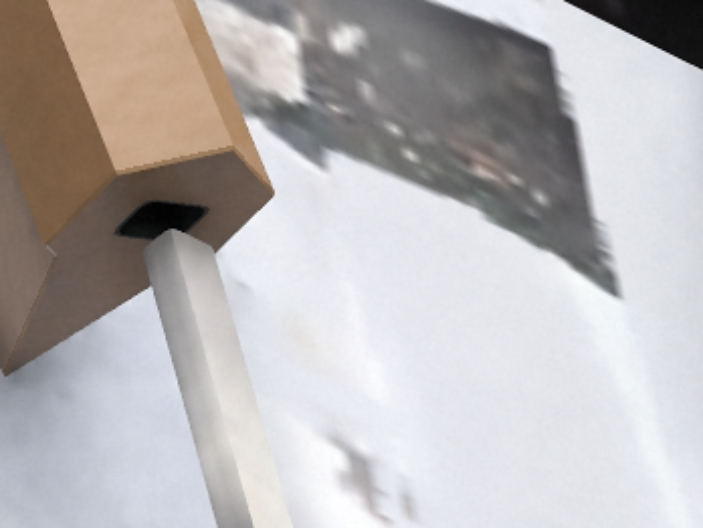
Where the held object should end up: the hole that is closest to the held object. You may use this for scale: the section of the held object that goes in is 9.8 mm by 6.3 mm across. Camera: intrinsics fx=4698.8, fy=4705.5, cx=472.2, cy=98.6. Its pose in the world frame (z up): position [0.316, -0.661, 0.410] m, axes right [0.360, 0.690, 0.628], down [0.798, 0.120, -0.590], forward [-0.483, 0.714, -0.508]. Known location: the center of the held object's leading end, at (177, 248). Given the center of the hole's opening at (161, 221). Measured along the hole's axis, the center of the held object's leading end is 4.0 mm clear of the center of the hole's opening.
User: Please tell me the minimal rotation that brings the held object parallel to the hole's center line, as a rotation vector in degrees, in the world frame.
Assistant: [0, 5, 13]

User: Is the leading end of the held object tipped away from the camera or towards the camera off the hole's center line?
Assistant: away

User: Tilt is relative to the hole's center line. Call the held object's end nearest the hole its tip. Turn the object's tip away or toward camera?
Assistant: toward

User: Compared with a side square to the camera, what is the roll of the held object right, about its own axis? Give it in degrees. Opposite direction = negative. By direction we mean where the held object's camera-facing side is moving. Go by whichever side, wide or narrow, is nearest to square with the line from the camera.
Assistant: -33

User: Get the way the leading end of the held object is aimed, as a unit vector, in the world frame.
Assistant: [-0.97, 0.23, -0.09]

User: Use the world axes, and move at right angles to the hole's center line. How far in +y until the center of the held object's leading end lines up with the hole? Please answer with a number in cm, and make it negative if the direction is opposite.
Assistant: -0.16

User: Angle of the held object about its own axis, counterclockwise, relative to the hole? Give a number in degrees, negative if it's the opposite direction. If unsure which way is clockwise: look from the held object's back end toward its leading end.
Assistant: -11

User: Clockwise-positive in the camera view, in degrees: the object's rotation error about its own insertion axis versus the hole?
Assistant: 11°
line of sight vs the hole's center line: 61°
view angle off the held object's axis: 48°
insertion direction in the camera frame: [-0.36, -0.80, 0.48]
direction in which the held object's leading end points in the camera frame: [-0.24, -0.70, 0.67]
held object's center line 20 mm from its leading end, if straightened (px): (225, 366)
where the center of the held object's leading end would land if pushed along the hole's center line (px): (167, 224)
